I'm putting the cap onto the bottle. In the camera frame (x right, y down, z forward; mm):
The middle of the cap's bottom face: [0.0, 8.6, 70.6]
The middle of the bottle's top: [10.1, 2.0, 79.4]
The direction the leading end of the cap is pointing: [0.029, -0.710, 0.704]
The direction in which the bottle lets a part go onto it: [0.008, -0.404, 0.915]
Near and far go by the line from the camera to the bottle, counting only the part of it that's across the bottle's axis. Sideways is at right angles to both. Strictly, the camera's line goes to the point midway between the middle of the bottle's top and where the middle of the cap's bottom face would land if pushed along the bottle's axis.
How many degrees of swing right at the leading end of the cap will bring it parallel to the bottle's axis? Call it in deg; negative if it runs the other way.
-4
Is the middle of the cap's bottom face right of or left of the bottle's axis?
left
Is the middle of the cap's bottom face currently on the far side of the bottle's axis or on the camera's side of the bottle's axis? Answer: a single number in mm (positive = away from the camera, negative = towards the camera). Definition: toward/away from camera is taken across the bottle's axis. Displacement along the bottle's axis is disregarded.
1.3
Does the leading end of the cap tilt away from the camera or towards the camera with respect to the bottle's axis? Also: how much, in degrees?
towards, 21°
